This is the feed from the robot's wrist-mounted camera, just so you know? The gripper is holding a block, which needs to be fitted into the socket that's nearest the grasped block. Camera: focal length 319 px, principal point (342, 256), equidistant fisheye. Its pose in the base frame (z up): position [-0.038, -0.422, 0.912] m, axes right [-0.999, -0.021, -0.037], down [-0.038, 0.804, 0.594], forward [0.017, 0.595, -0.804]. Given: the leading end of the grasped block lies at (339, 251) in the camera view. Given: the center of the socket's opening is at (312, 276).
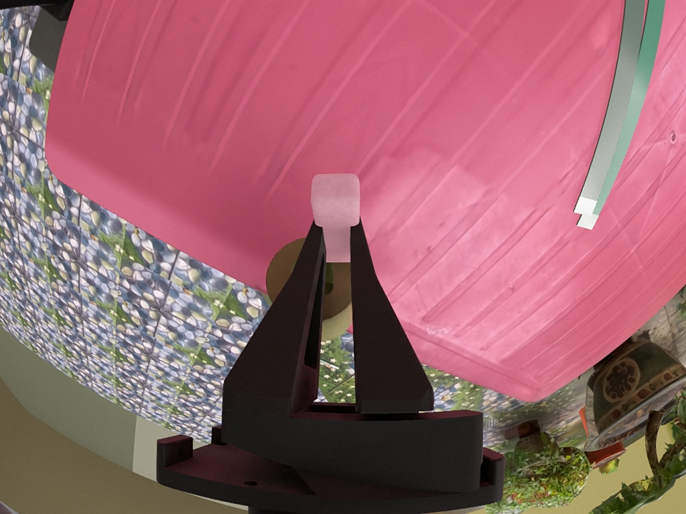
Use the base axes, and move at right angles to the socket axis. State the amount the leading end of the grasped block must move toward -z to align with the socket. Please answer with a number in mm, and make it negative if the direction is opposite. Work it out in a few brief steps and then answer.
Move to the right ≈ -15.1 mm, along [-0.99, -0.08, -0.15]
Move further from the camera ≈ -5.1 mm, along [0.17, -0.44, -0.88]
z: -15.1 × -0.15 + -5.1 × -0.88 = 6.8 mm
So: -6.8
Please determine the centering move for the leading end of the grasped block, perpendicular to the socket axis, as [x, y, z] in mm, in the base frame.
[14.0, 3.4, 6.8]
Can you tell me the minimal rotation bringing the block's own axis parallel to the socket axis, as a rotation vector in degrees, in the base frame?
[2, -1, -1]
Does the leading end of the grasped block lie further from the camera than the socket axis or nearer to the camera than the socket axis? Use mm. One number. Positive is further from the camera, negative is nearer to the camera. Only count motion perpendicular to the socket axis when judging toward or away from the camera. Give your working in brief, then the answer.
Leading end at (339, 251), socket at (312, 276)
Gap along the axis ≈ 14.8 mm
Pushed straight in, it lands at (340, 264)
Its miss has a component of 8.9 px further from the camera
Scale that way ≈ 1.75 px/mm
Offset = 8.9 / 1.75 = 5.1 mm
So: 5.1
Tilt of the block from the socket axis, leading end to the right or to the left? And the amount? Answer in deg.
Right, 1°
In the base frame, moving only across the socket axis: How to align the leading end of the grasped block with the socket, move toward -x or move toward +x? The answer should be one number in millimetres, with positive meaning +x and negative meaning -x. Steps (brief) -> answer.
Move to the right ≈ -15.1 mm, along [-0.99, -0.08, -0.15]
Move further from the camera ≈ -5.1 mm, along [0.17, -0.44, -0.88]
x: -15.1 × -0.99 + -5.1 × 0.17 = 14.1 mm
So: 14.1
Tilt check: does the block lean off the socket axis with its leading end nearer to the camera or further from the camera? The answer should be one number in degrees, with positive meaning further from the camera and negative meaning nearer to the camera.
1
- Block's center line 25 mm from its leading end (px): (337, 223)
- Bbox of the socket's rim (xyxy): [290, 259, 333, 294]
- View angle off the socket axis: 24°
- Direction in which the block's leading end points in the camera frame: [0.03, 0.43, 0.90]
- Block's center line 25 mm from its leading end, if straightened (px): (339, 222)
